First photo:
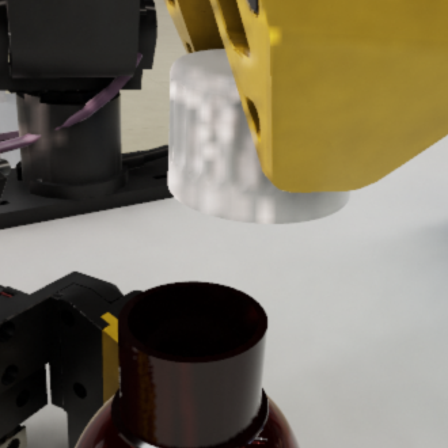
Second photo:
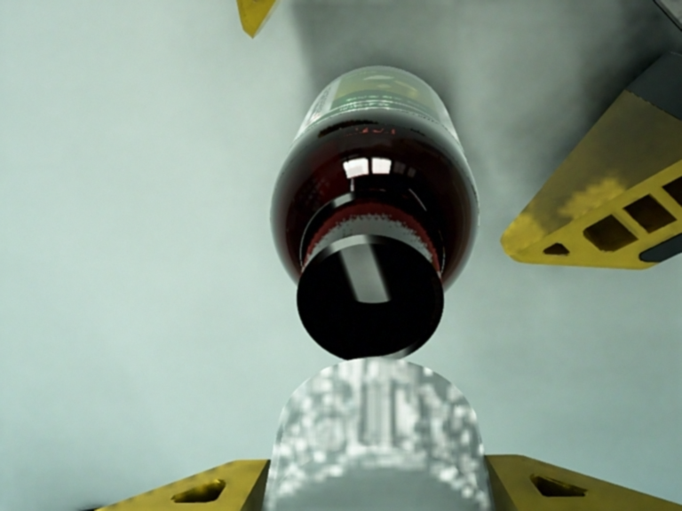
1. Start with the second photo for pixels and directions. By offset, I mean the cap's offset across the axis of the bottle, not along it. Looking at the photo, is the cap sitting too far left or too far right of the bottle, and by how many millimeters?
Too far right, 2.0 mm
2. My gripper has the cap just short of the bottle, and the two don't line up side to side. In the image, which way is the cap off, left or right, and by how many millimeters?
Right, 2.0 mm
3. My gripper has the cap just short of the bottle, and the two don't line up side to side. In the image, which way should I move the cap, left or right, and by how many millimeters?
Left, 2.0 mm
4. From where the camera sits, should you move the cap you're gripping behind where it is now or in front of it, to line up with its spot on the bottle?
In front
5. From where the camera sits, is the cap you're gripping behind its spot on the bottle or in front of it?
Behind
